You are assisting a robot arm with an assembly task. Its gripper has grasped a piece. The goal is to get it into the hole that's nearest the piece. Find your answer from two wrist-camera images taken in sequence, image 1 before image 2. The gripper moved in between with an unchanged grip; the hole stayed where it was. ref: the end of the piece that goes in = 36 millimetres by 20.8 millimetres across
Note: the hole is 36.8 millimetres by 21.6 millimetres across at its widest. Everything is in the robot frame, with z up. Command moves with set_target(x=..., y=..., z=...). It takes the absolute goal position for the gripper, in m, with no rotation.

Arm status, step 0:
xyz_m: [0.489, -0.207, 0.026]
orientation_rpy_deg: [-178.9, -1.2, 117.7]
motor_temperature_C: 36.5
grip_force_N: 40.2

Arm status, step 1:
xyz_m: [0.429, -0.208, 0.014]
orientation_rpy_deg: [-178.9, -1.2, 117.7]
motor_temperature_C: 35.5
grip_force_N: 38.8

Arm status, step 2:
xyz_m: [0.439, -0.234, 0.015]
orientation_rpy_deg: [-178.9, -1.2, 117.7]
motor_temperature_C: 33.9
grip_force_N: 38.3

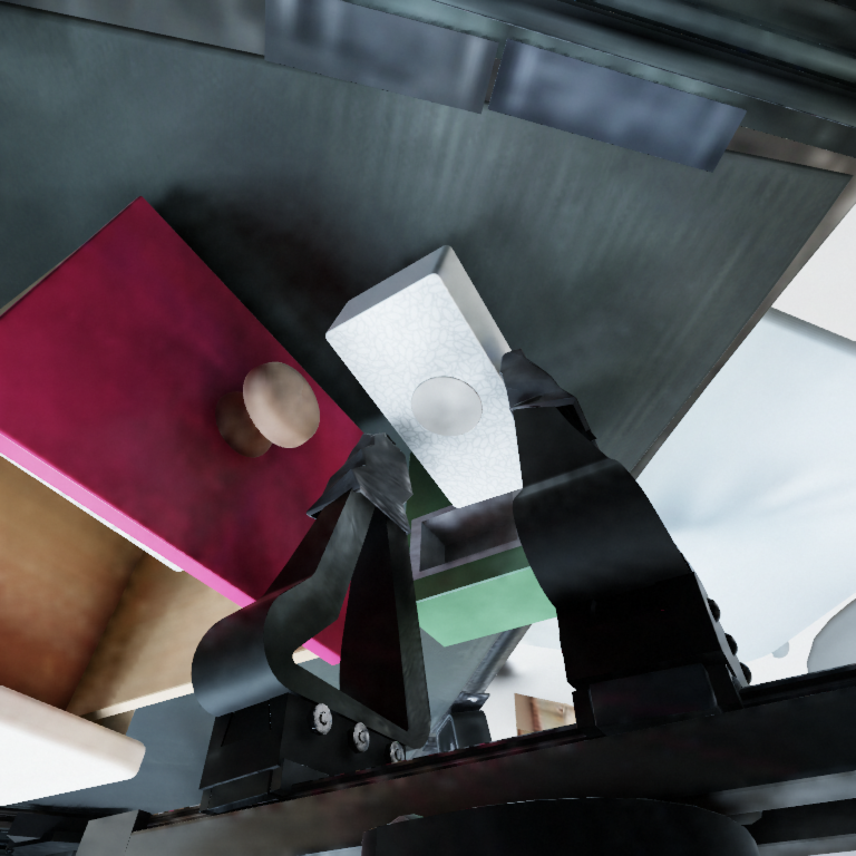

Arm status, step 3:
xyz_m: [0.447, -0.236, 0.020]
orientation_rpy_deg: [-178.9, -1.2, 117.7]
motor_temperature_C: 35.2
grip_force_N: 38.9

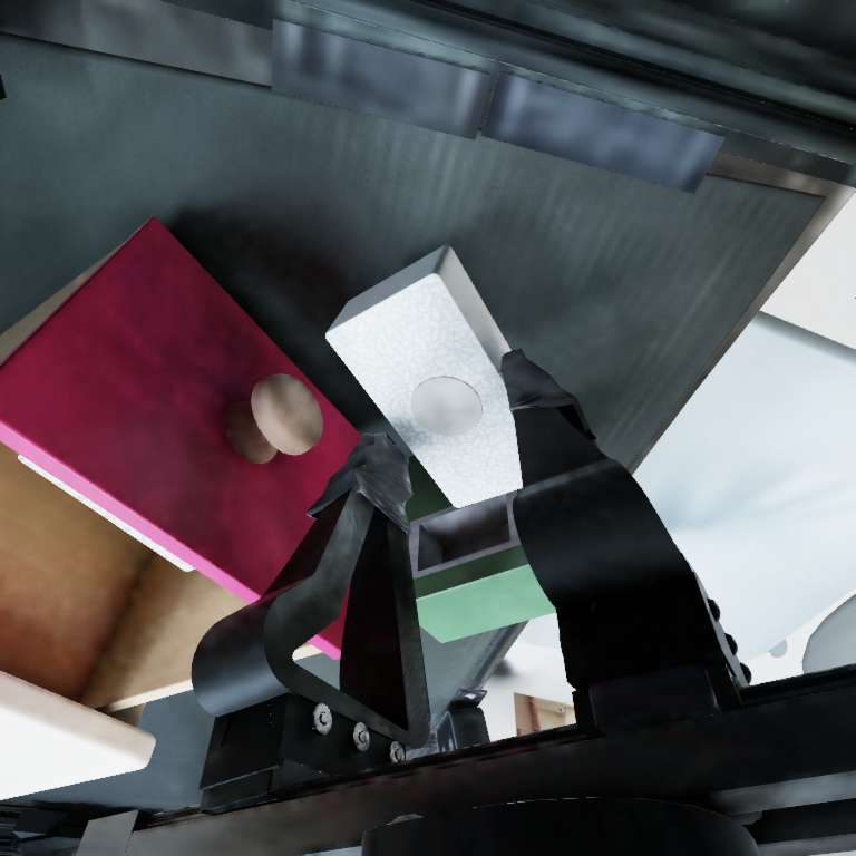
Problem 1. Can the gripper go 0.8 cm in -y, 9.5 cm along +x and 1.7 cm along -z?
set_target(x=0.542, y=-0.244, z=0.003)
